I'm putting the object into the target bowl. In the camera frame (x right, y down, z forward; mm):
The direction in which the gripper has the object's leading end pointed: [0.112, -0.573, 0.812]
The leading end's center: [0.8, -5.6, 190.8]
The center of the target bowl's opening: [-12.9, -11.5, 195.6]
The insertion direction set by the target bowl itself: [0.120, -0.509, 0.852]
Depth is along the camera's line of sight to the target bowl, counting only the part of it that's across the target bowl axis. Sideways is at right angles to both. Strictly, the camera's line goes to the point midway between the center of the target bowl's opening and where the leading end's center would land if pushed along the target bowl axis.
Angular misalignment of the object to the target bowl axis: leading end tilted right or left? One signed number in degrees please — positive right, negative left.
-2
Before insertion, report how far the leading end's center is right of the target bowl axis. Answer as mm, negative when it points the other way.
14.6
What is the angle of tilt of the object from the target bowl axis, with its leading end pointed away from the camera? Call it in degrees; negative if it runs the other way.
-4
